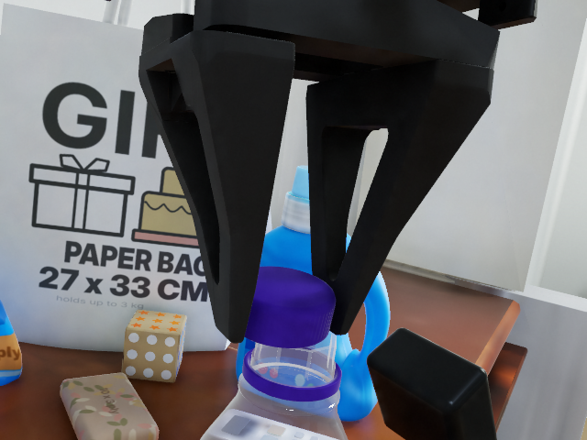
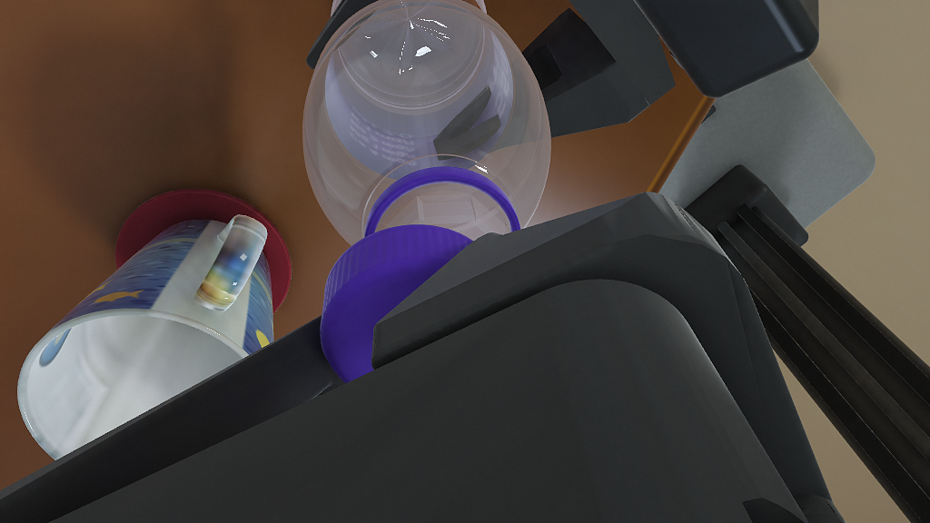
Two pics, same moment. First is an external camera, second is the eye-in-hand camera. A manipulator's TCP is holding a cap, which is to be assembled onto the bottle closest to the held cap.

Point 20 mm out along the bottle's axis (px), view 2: (458, 344)
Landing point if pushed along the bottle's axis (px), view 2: (413, 286)

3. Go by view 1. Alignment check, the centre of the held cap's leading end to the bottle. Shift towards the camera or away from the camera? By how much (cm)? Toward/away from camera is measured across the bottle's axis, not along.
Away, 0.2 cm
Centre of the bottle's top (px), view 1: (297, 333)

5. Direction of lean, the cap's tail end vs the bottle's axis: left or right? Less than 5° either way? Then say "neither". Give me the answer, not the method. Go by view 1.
neither

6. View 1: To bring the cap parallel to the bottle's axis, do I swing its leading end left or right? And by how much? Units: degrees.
Right, 1°
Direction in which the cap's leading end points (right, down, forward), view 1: [-0.16, 0.94, 0.30]

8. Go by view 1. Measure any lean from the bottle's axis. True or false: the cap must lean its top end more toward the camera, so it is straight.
False

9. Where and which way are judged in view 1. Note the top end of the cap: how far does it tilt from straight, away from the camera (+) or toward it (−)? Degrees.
-7°
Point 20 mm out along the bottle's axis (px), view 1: (308, 267)
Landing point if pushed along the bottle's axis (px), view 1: (276, 332)
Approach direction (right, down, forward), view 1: [-0.15, 0.97, 0.19]

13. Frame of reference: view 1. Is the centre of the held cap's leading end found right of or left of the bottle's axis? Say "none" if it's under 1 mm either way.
Left

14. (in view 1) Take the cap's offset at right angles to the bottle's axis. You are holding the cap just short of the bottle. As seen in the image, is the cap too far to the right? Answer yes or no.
No
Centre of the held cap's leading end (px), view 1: (278, 321)
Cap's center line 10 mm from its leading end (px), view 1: (283, 290)
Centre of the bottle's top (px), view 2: (447, 275)
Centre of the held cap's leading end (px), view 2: (413, 297)

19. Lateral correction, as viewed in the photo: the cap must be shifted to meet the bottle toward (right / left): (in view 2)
Right

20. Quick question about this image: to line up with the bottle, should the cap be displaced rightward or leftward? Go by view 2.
It should be displaced rightward.

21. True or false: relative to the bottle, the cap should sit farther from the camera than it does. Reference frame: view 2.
False

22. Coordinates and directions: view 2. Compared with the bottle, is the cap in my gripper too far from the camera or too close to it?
It's too far from the camera.
